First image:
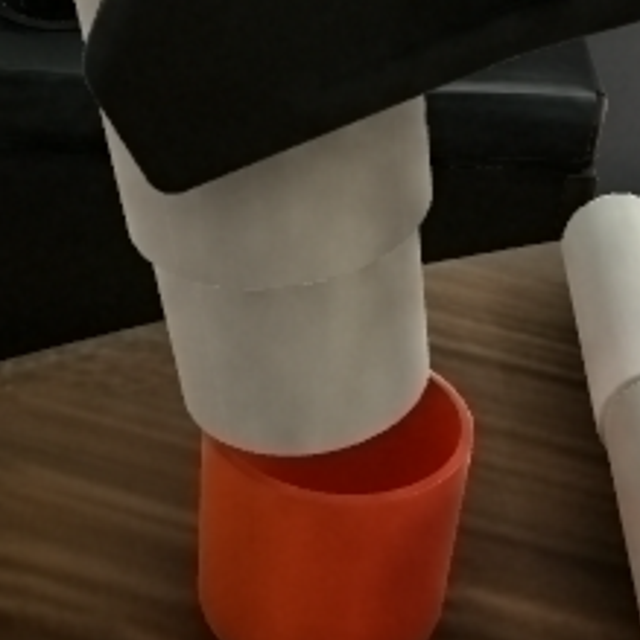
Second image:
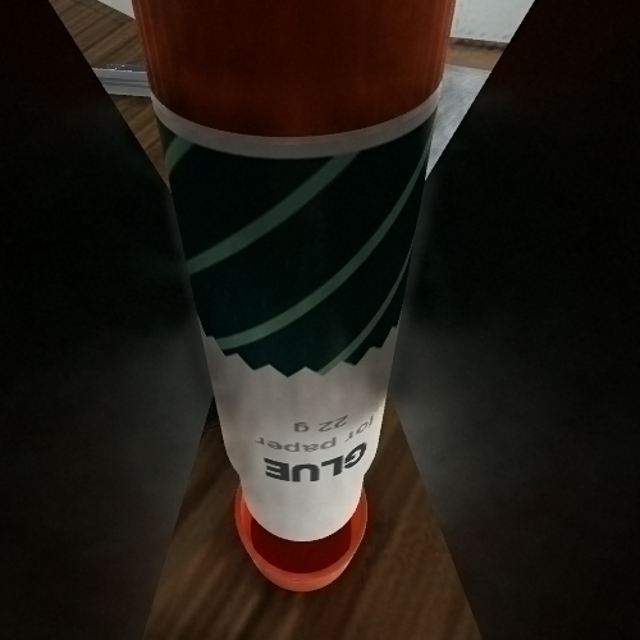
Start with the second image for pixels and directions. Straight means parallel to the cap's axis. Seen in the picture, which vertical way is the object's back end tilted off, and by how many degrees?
Up, 11°
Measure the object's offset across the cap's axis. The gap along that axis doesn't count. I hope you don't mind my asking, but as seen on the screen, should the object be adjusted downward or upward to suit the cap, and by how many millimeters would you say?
Downward, 3.7 mm
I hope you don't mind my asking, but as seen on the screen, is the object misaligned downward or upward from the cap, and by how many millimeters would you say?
Upward, 3.7 mm
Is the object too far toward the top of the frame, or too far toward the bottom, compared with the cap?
Too far toward the top
